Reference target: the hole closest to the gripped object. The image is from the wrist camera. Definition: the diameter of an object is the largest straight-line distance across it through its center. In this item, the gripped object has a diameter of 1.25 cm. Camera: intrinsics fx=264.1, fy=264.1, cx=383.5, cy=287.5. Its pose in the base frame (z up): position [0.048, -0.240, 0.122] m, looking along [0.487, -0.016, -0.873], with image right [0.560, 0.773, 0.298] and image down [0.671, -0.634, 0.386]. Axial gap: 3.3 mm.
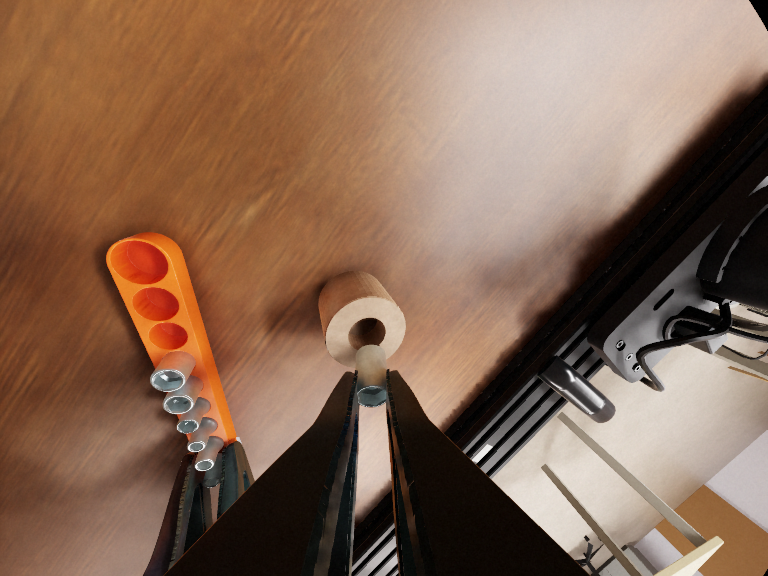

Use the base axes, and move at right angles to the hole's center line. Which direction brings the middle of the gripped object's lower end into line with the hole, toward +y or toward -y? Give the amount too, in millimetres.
4 mm +y
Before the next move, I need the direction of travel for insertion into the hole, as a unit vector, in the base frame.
[0.00, 0.00, -1.00]
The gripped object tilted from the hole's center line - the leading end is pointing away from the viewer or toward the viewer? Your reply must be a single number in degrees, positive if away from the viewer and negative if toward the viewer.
-2.9
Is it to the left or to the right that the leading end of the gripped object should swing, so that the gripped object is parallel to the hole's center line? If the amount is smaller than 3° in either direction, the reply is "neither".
Left
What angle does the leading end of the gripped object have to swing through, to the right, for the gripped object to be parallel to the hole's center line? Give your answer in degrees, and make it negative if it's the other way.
-14.6
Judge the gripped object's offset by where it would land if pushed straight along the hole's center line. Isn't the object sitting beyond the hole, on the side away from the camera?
Yes
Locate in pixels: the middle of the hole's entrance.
(367, 334)
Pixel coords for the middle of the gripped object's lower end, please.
(370, 354)
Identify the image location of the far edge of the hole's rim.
(373, 348)
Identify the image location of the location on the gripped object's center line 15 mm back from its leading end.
(372, 384)
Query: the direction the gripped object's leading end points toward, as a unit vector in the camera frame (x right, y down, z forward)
[-0.07, -0.51, 0.86]
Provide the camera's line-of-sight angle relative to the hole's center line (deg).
35.9
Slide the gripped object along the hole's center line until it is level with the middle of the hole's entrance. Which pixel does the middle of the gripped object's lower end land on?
(368, 350)
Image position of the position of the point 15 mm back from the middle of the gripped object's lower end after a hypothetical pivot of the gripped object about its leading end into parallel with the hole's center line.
(381, 379)
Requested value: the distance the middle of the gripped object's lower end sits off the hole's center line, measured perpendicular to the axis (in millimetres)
8
